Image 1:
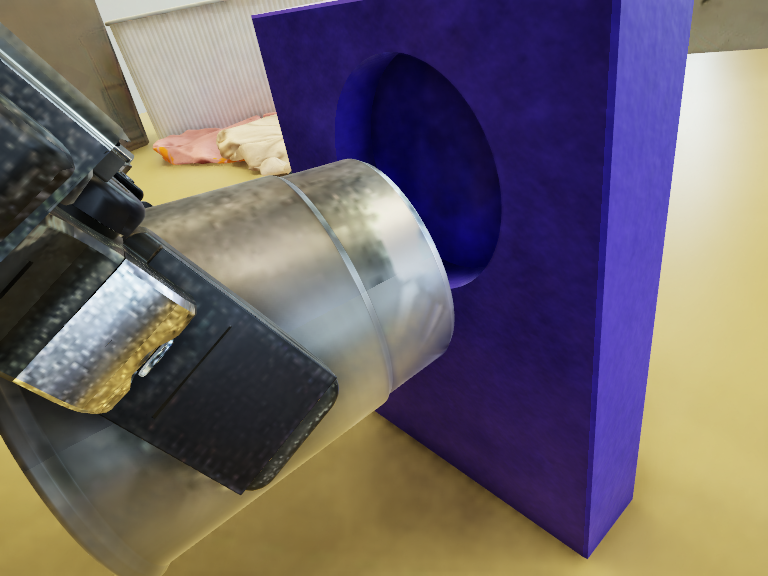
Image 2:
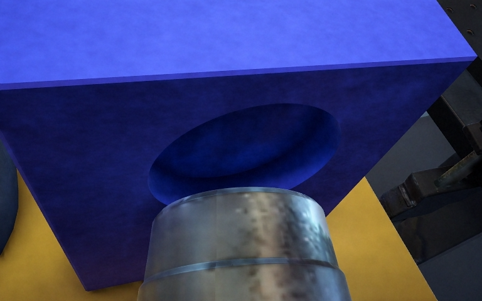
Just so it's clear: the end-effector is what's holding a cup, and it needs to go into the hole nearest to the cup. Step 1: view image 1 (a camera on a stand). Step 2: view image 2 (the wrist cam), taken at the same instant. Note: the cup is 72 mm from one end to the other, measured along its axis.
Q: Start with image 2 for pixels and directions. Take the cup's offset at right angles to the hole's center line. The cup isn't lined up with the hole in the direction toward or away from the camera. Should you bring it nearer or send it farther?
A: Nearer
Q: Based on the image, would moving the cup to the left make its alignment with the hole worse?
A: Yes
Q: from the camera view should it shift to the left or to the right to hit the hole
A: to the right
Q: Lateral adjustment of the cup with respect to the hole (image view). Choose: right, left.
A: Right
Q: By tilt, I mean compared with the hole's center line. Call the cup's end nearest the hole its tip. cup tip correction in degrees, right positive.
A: -11.0
